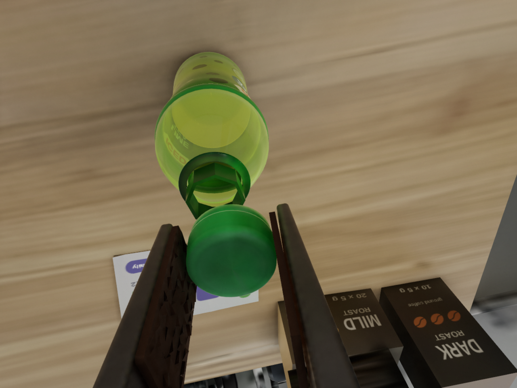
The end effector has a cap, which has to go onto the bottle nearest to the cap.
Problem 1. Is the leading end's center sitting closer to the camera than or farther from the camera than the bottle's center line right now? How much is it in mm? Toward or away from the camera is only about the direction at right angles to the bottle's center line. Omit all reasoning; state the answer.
1.4 mm farther
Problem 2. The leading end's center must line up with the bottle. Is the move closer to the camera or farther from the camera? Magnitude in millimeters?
1.4 mm closer
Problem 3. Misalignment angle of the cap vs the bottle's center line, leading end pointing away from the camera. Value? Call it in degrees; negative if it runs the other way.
0
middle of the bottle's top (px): x=215, y=201
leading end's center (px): x=231, y=237
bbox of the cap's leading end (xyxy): [190, 204, 271, 267]
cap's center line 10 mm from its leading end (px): x=231, y=257
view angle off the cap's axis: 39°
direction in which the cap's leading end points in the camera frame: [-0.08, -0.52, 0.85]
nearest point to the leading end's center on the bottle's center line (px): x=217, y=236
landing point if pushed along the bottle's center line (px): x=227, y=203
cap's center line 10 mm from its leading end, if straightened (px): x=233, y=256
